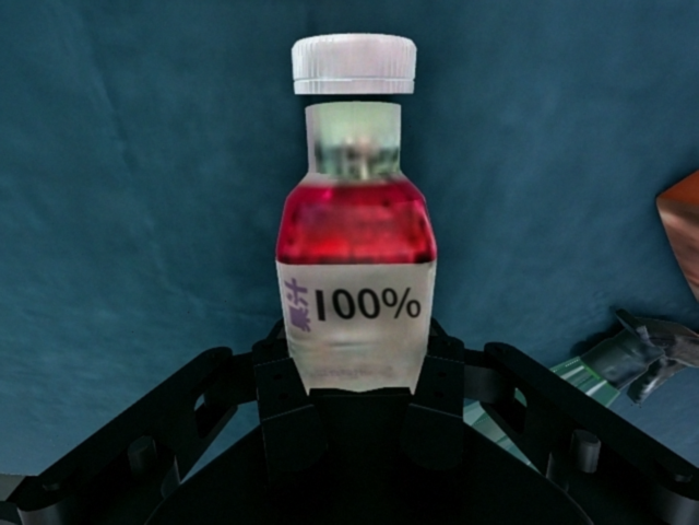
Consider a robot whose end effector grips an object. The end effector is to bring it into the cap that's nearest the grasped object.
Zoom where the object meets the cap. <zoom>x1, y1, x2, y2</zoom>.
<zoom>190, 60, 530, 400</zoom>
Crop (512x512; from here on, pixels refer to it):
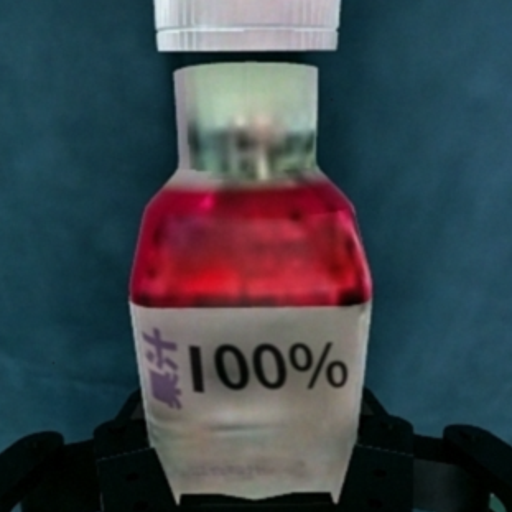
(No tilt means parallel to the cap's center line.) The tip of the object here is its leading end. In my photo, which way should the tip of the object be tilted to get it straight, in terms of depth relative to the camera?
Toward the camera
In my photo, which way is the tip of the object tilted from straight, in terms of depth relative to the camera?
Away from the camera
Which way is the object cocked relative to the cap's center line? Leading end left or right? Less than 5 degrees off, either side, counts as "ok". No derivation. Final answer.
ok
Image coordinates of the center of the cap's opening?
[246, 49]
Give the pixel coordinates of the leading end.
[245, 70]
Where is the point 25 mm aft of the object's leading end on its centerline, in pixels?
[247, 181]
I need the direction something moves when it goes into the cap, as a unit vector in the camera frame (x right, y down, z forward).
[0.00, -0.85, -0.53]
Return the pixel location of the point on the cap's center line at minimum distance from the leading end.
[246, 71]
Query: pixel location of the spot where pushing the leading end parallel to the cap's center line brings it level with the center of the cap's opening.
[245, 49]
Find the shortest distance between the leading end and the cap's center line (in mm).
2
